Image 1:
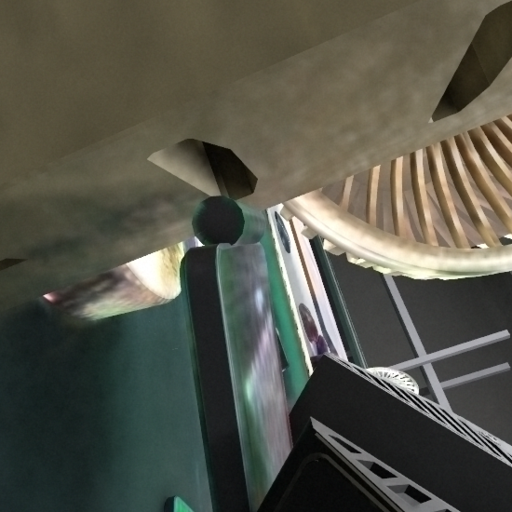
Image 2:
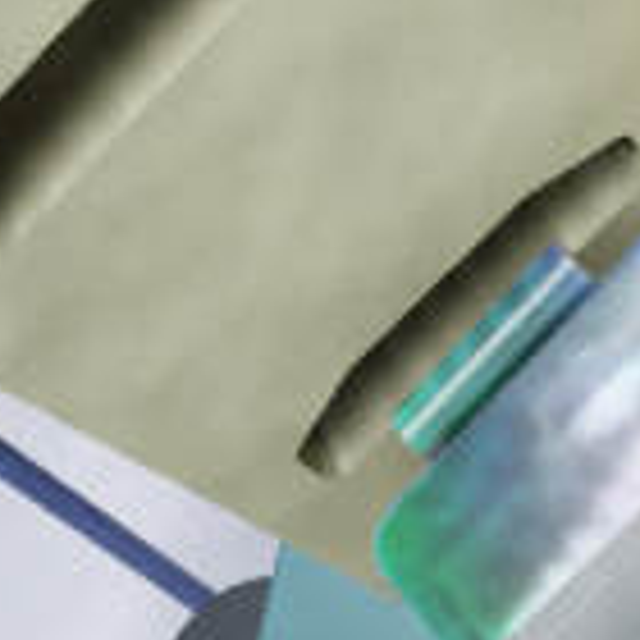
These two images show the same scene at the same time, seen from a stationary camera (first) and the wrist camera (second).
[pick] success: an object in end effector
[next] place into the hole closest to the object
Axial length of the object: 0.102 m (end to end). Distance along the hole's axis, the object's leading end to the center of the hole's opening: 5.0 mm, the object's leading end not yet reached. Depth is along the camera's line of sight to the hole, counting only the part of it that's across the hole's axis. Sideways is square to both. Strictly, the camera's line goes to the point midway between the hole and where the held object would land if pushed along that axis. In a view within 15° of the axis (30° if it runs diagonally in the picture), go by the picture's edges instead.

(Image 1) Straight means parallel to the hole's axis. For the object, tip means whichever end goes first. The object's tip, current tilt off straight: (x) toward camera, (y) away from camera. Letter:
x
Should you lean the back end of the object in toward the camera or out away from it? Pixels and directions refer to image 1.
toward
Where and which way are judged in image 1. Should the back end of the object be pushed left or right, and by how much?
Right, 11°
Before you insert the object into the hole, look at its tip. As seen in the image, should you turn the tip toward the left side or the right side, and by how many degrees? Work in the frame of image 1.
The left side, 11 degrees
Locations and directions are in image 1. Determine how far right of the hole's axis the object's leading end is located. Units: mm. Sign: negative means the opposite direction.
0.2
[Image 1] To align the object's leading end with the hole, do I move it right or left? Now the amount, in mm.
left, 0.2 mm
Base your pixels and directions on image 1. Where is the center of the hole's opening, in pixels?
[220, 176]
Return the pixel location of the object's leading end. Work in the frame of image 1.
[230, 201]
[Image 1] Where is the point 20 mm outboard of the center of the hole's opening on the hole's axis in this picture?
[256, 277]
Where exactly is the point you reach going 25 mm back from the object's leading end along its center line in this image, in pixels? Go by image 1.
[249, 334]
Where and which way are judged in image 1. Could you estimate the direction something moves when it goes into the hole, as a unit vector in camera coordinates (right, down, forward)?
[-0.33, -0.94, 0.11]
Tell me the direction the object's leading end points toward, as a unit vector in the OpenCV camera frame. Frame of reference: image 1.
[-0.14, -0.99, 0.00]
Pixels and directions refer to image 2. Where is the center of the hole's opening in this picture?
[465, 308]
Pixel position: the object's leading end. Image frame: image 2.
[481, 332]
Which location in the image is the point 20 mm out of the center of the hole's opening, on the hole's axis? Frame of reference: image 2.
[533, 416]
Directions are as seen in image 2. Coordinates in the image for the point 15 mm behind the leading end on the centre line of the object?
[557, 419]
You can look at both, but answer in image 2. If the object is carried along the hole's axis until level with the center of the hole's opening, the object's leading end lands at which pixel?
[464, 306]
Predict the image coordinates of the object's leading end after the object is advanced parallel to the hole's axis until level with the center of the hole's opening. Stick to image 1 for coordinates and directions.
[221, 176]
